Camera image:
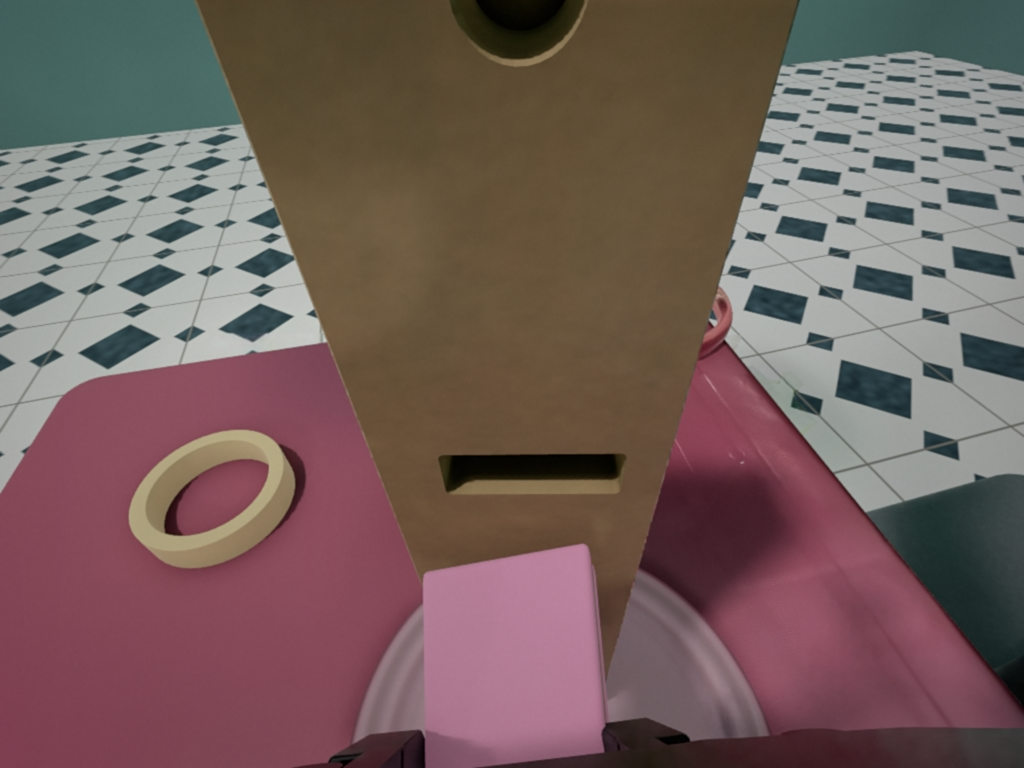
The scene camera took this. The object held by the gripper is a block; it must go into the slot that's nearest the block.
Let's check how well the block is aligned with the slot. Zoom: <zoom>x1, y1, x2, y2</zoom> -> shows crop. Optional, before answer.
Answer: <zoom>200, 258, 710, 768</zoom>
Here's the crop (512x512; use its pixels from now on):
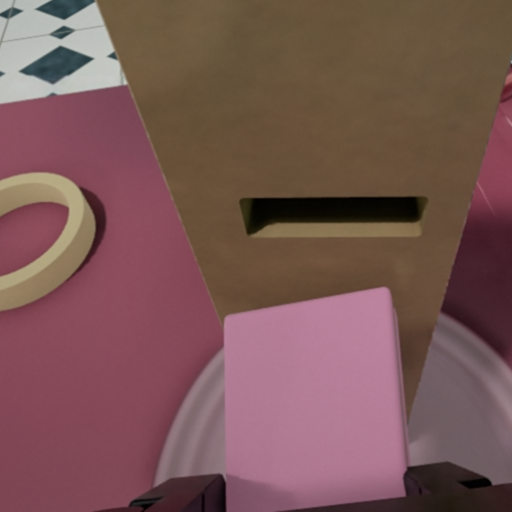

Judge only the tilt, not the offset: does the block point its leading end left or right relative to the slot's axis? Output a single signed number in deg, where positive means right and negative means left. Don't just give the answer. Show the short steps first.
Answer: Leading end at (310, 311)
20 mm back along its center line: (316, 434)
If it were straight, that would be at (307, 436)
The difference has a component of 9.2 px right
At about 6.55 px/mm, that's 9.2 / 6.55 = 1.4 mm
Its tail end leans asin(1.4 / 20) = 4° that way, so its leading end points left
=> -4

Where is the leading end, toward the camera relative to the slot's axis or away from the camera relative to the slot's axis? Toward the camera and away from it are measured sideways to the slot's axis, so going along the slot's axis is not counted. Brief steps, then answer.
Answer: Leading end at (310, 311), slot at (333, 217)
Gap along the axis ≈ 10.5 mm
Pushed straight in, it lands at (312, 259)
Its miss has a component of 42.2 px away from the camera
Scale that way ≈ 3.0 px/mm
Offset = 42.2 / 3.0 = 14.1 mm
=> Away

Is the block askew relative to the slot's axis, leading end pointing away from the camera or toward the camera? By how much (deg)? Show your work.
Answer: If it were straight, the block would be seen about 64° from end-on
It's seen about 62° from end-on
Its tail end leans 64 - 62 = 2° toward the camera, so its leading end points away from the camera
=> Away, 2°

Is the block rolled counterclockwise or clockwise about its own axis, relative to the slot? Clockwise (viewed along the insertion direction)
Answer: Counterclockwise

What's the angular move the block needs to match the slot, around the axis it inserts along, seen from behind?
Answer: 11 degrees clockwise

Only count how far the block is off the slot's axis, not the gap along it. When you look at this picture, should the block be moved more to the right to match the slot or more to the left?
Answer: right

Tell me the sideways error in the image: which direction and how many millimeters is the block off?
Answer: Left, 3.9 mm

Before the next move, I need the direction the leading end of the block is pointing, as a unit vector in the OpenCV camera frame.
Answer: [-0.05, -0.67, 0.75]

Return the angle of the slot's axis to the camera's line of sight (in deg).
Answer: 54°

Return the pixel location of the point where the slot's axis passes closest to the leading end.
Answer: (333, 271)

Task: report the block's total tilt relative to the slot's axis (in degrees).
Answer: 5°
